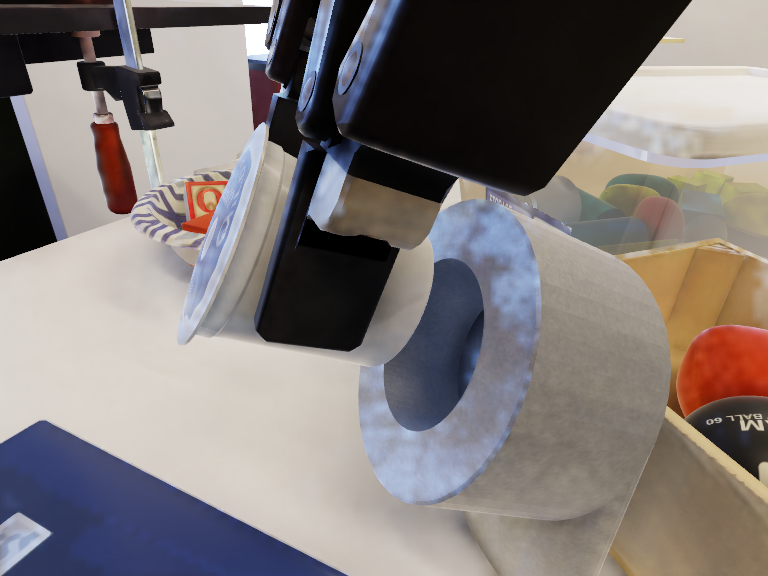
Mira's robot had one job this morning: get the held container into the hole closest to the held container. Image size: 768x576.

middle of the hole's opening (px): (427, 341)
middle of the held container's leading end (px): (391, 297)
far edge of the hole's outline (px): (390, 328)
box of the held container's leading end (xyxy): [355, 229, 436, 368]
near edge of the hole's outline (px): (477, 360)
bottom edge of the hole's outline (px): (402, 426)
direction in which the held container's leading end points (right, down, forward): [0.84, 0.32, 0.44]
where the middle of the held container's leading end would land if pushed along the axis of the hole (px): (436, 311)

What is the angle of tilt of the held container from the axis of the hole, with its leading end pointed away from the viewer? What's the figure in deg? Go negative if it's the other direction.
1

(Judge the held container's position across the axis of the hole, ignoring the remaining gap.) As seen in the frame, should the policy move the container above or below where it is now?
Below

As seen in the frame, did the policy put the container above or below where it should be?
Above
